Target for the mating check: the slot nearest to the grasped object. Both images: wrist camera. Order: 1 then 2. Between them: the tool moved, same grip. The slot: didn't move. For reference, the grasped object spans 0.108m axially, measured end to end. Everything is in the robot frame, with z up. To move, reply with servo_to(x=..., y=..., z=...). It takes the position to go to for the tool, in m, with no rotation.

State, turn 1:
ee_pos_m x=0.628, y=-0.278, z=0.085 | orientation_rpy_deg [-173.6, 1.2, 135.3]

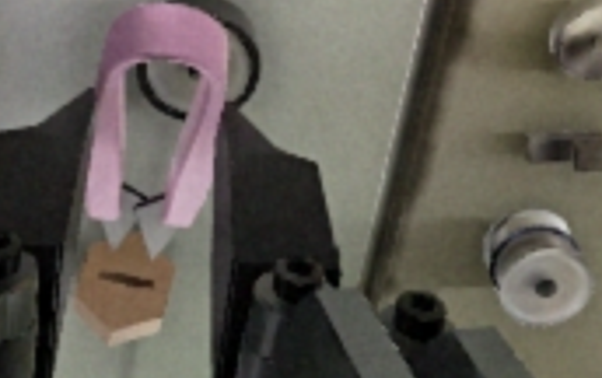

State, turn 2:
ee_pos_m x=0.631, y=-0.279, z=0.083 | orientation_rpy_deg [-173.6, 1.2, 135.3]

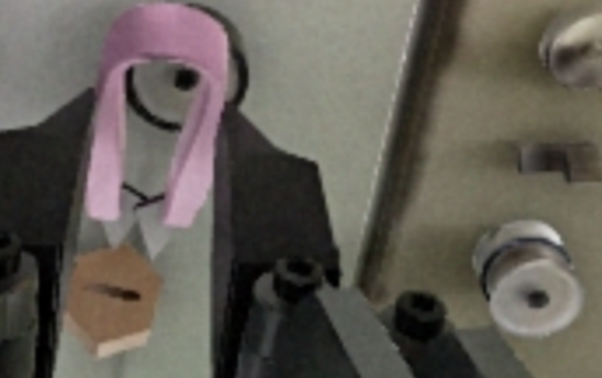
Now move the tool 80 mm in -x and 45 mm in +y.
servo_to(x=0.551, y=-0.234, z=0.083)
